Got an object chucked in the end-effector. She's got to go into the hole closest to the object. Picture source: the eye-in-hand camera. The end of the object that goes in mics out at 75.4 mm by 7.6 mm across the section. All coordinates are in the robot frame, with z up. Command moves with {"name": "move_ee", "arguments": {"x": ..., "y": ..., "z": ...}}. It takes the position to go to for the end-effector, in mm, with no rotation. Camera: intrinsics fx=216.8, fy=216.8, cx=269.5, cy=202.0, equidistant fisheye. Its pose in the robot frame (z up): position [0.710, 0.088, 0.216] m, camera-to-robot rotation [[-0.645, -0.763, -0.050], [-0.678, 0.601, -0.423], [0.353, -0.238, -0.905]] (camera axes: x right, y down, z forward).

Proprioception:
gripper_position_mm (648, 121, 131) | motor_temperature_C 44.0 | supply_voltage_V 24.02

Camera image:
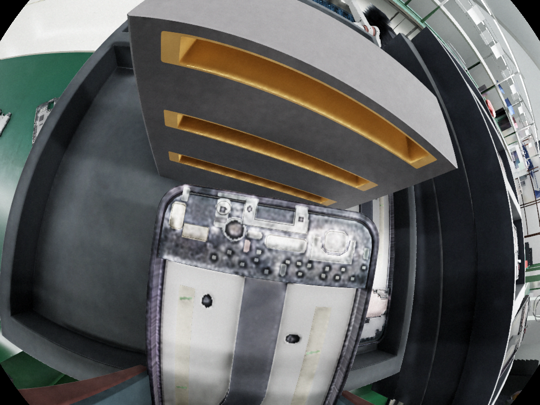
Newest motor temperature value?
44.0 C

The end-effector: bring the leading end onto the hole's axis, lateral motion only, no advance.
{"name": "move_ee", "arguments": {"x": 648, "y": 121, "z": 132}}
